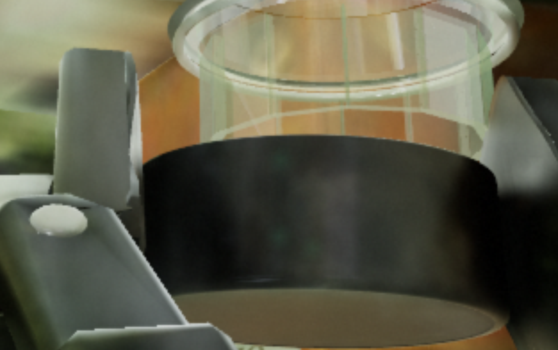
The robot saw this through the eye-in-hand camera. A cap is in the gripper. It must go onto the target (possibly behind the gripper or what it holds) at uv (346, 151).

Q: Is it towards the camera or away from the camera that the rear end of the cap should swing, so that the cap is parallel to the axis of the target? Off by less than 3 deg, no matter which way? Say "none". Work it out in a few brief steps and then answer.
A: If it were straight, the cap would be seen about 74° from end-on
It's seen about 76° from end-on
Its rear end leans 76 - 74 = 2° away from the camera, so its leading end points towards the camera
Answer: none
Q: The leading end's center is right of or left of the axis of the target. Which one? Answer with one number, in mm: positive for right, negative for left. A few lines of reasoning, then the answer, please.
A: Leading end at (310, 179), target at (346, 151)
Gap along the axis ≈ 6.3 mm
Pushed straight on, it lands at (308, 124)
Its miss has a component of 36.8 px left
Scale that way ≈ 9.12 px/mm
Offset = 36.8 / 9.12 = 4.0 mm
Answer: -4.0
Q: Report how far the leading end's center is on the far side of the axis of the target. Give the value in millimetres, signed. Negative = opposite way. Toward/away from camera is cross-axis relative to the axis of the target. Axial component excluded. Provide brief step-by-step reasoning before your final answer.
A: Leading end at (310, 179), target at (346, 151)
Gap along the axis ≈ 6.3 mm
Pushed straight on, it lands at (308, 124)
Its miss has a component of 28.4 px towards the camera
Scale that way ≈ 2.64 px/mm
Offset = 28.4 / 2.64 = 10.8 mm
Answer: -10.8
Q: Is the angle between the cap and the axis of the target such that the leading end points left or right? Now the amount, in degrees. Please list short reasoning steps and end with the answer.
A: Leading end at (310, 179)
10 mm back along its center line: (312, 272)
If it were straight, that would be at (313, 272)
The difference has a component of 1.1 px left
At about 9.67 px/mm, that's 1.1 / 9.67 = 0.1 mm
Its rear end leans asin(0.1 / 10) = 1° that way, so its leading end points right
Answer: 1 deg right
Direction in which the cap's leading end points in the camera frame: [0.04, -0.95, 0.31]
